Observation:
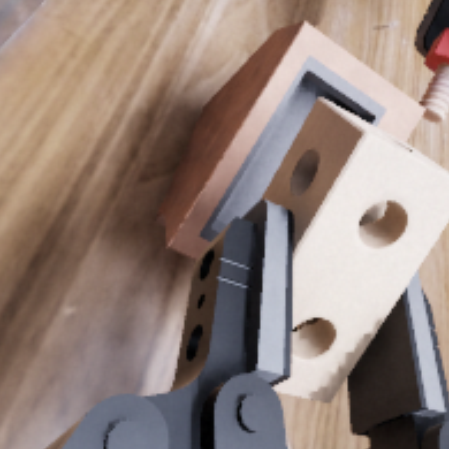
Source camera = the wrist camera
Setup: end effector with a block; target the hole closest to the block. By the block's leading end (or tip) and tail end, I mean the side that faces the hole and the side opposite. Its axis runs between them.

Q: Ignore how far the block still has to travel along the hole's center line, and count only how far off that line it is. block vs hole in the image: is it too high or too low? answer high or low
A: low
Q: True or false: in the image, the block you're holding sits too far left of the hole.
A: True
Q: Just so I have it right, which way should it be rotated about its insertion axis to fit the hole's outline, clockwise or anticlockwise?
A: Clockwise
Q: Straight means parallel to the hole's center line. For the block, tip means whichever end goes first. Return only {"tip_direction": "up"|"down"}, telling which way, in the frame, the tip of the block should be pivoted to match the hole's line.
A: {"tip_direction": "down"}
